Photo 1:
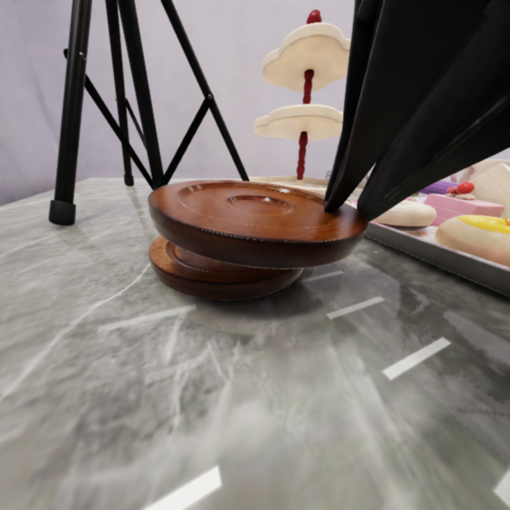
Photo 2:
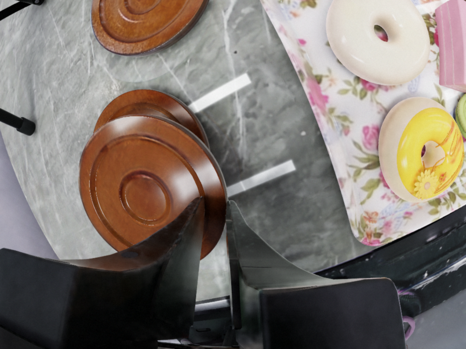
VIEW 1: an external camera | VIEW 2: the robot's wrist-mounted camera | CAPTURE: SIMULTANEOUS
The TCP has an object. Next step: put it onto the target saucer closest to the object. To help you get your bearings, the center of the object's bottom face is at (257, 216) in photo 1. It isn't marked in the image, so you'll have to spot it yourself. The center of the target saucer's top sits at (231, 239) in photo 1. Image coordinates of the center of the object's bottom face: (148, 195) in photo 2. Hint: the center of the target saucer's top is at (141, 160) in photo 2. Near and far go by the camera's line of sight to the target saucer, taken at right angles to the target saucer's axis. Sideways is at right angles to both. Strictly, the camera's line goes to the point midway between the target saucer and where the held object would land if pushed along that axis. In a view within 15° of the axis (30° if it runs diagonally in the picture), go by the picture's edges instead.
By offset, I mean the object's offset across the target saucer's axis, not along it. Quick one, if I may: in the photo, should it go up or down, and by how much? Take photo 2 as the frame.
Up, 25.6 mm
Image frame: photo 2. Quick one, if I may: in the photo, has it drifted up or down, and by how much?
Down, 25.6 mm
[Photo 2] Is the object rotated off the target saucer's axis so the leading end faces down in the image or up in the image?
up
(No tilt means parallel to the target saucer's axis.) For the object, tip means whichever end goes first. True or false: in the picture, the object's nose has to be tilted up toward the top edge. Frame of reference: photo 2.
False
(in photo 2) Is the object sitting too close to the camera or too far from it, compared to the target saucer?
Too close
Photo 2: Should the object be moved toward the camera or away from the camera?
away from the camera
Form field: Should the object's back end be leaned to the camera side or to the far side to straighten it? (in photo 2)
The back end should be leaned 2° to the far side.
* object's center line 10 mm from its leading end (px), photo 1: (259, 199)
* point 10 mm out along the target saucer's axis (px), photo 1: (231, 227)
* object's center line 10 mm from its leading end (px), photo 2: (142, 201)
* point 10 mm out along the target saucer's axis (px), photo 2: (134, 163)
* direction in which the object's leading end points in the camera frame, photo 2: [0.13, -0.32, 0.94]
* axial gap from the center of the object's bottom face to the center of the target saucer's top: 24.5 mm
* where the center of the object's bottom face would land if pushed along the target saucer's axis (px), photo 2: (164, 184)
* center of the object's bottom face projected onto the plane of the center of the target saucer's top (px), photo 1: (255, 252)
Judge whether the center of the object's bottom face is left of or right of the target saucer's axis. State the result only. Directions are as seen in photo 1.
right
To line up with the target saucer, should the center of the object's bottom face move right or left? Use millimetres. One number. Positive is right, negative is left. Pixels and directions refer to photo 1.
-17.1
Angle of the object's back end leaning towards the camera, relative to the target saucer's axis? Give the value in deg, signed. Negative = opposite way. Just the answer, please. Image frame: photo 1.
3
